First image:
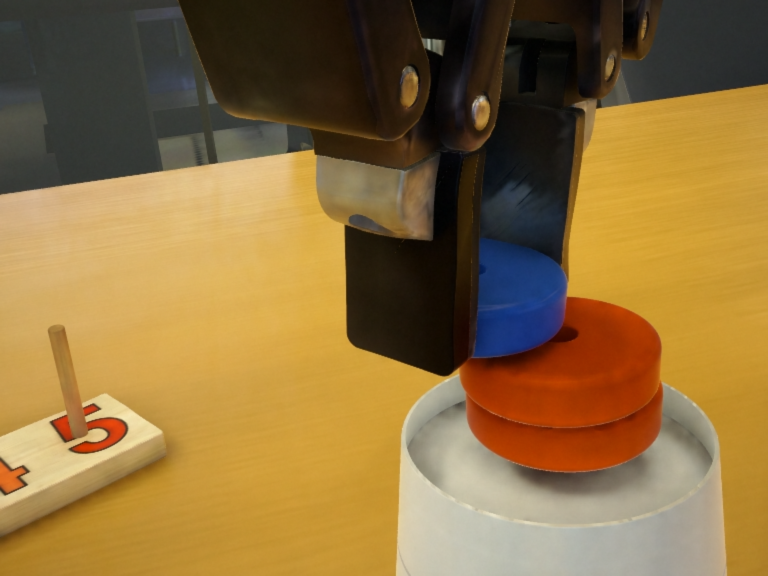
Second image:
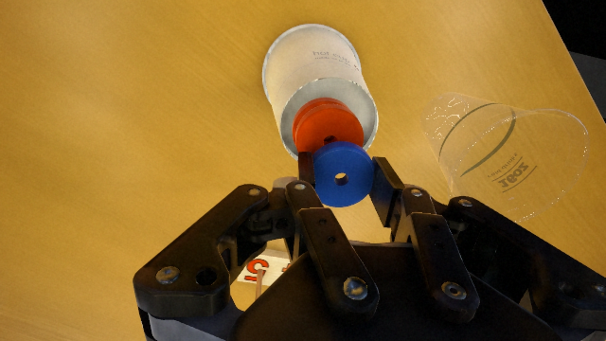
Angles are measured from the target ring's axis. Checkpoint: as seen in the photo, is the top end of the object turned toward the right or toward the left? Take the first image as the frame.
right
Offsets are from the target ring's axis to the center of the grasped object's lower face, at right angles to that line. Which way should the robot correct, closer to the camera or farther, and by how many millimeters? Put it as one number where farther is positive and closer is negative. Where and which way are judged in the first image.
-2 mm
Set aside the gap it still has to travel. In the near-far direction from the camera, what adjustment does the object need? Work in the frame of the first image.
Move it nearer the camera.
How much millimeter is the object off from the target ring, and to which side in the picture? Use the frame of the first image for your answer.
17 mm to the left
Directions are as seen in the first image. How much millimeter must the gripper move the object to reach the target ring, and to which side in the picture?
17 mm to the right
